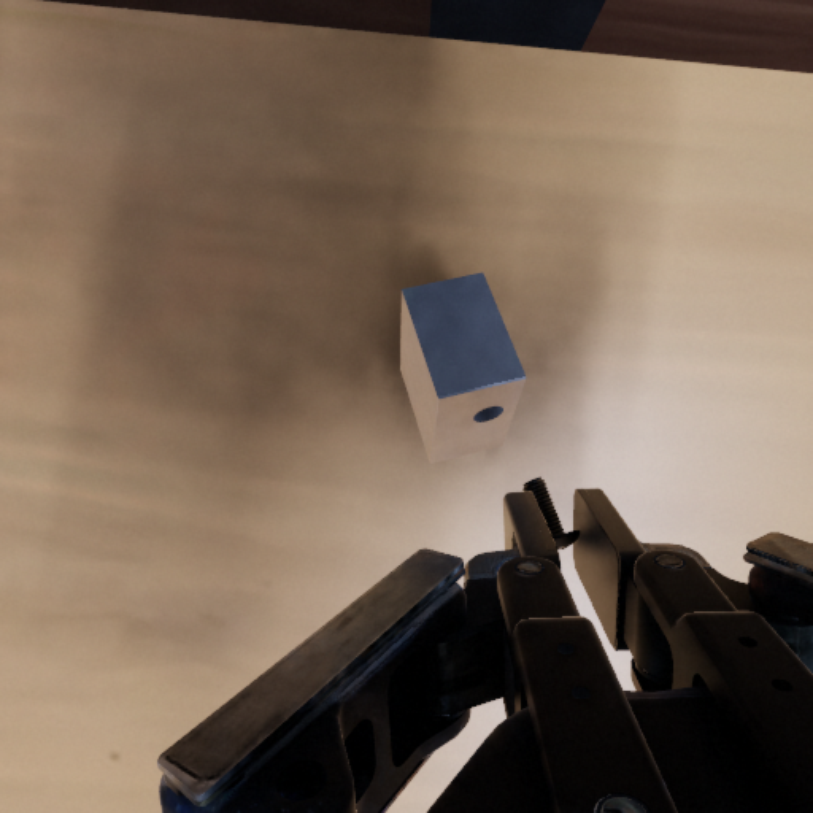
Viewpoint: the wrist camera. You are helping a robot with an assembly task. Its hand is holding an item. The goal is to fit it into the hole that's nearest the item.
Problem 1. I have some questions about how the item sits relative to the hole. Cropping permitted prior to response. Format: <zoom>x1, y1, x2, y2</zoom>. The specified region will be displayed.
<zoom>390, 340, 600, 550</zoom>
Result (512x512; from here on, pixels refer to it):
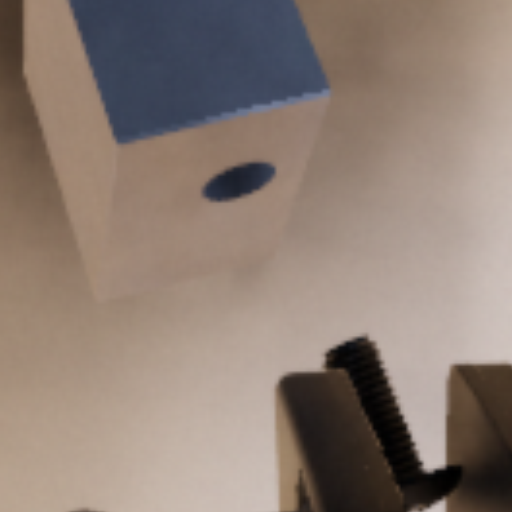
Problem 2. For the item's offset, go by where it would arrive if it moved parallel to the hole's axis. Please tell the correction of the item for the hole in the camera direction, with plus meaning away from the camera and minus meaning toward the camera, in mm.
-2.1 mm
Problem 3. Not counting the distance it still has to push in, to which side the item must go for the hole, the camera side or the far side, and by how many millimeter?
To the camera side, 2.1 mm.
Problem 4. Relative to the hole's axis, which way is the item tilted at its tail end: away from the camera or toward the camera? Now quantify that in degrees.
Away, 9°
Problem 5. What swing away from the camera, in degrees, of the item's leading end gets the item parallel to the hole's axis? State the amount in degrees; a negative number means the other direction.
9
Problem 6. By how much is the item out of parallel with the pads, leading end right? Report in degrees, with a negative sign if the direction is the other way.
-15
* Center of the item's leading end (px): [345, 343]
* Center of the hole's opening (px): [238, 182]
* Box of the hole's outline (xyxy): [201, 162, 275, 201]
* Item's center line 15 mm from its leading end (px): [397, 481]
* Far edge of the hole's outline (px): [244, 196]
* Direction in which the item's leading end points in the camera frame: [-0.30, -0.90, 0.31]
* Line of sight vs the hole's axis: 66°
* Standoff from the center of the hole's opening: 20.8 mm
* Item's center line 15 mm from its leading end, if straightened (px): [396, 478]
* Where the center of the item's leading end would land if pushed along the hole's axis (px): [280, 174]
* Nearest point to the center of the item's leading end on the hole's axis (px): [302, 352]
